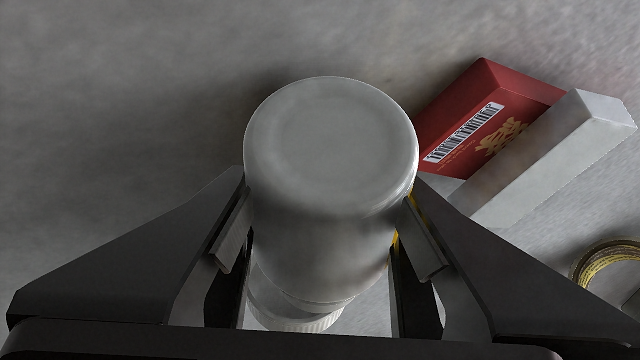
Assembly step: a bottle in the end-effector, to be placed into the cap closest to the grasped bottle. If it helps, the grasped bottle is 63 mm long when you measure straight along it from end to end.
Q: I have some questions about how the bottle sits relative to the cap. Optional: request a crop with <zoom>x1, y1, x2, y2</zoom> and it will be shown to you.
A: <zoom>150, 40, 460, 350</zoom>
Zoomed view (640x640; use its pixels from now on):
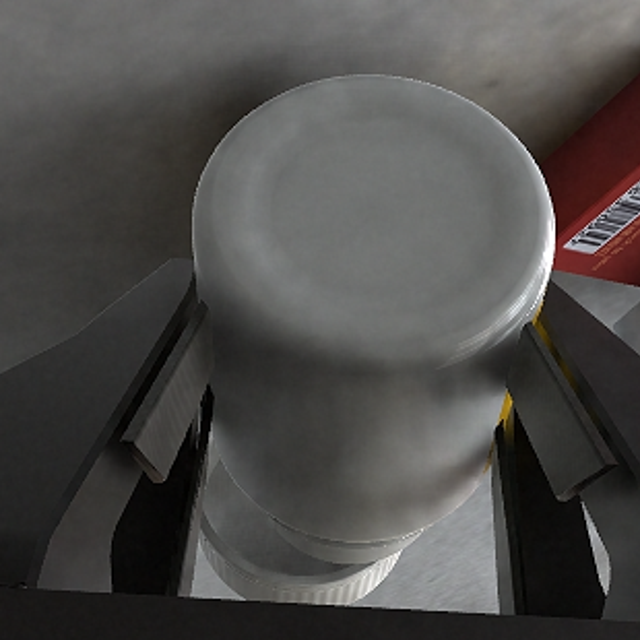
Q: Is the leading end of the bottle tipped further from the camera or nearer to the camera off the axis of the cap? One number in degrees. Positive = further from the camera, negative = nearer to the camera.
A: -1
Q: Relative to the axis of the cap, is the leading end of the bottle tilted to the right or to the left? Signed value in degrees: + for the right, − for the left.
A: 0
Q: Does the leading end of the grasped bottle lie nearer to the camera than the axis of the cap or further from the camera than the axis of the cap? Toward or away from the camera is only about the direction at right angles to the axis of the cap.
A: nearer
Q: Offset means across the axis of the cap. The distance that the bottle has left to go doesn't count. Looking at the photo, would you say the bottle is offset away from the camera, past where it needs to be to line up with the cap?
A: No
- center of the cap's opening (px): (303, 474)
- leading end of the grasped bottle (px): (349, 477)
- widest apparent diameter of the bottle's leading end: 183 px
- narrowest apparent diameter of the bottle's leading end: 166 px
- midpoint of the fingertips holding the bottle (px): (361, 326)
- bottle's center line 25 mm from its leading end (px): (358, 388)
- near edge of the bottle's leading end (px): (343, 564)
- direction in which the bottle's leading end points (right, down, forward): [-0.04, 0.54, 0.84]
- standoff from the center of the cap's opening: 6.4 mm
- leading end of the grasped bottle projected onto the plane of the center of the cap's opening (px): (347, 496)
